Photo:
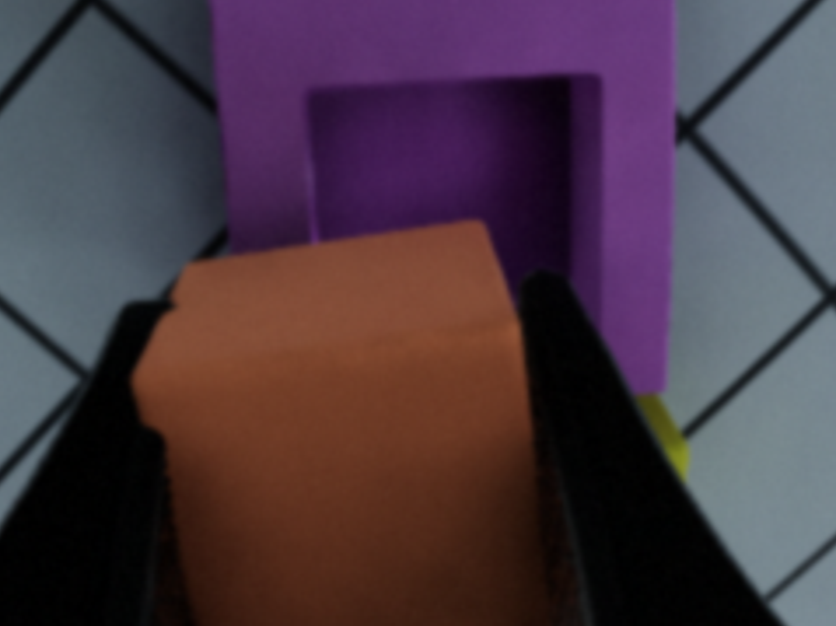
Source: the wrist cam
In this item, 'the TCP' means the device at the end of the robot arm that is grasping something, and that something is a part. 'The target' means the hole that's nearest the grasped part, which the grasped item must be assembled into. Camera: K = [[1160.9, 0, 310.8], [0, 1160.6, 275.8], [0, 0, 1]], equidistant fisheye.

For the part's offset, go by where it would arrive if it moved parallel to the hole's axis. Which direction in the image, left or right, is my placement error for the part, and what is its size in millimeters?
Left, 15.2 mm

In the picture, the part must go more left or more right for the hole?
More right

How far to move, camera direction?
13.0 mm toward the camera.

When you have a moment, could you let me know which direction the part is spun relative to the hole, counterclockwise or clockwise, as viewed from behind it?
Counterclockwise

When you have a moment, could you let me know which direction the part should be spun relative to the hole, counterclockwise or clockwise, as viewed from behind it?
Clockwise

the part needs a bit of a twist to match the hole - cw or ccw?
cw
